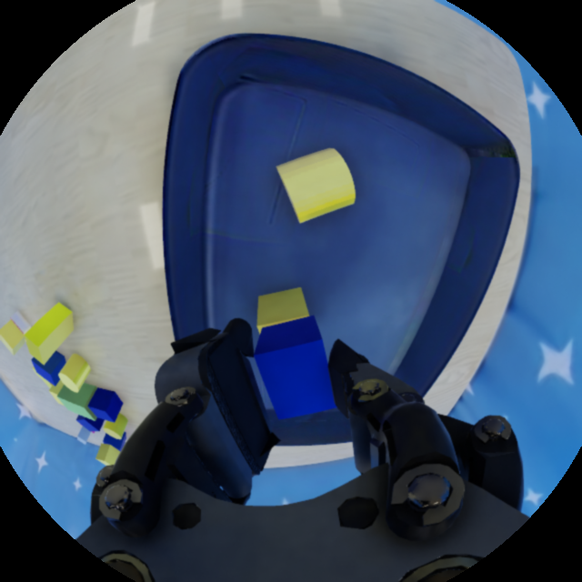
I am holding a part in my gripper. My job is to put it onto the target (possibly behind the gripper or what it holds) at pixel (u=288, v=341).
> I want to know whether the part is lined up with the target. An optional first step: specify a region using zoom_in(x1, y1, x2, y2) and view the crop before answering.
zoom_in(200, 270, 360, 430)
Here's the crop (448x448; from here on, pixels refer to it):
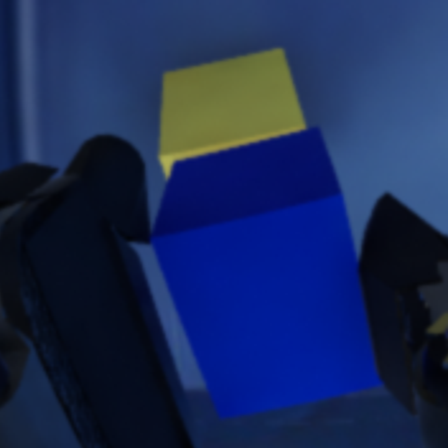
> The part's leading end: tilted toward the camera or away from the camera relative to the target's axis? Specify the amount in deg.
Away, 16.3°
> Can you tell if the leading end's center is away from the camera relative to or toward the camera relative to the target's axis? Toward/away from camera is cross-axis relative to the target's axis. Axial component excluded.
Away
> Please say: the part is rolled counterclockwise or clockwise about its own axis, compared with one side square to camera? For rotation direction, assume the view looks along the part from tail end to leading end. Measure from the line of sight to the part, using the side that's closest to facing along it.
Counterclockwise
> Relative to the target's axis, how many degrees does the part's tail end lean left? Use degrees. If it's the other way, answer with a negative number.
2.3
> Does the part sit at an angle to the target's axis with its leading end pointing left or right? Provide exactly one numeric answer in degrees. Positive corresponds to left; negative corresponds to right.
-2.3
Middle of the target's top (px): x=247, y=199
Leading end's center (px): x=269, y=229
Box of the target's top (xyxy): [158, 125, 327, 261]
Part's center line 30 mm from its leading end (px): x=275, y=320
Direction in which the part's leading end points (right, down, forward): [-0.01, -0.20, 0.98]
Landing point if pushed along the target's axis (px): x=266, y=206
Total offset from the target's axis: 4 mm
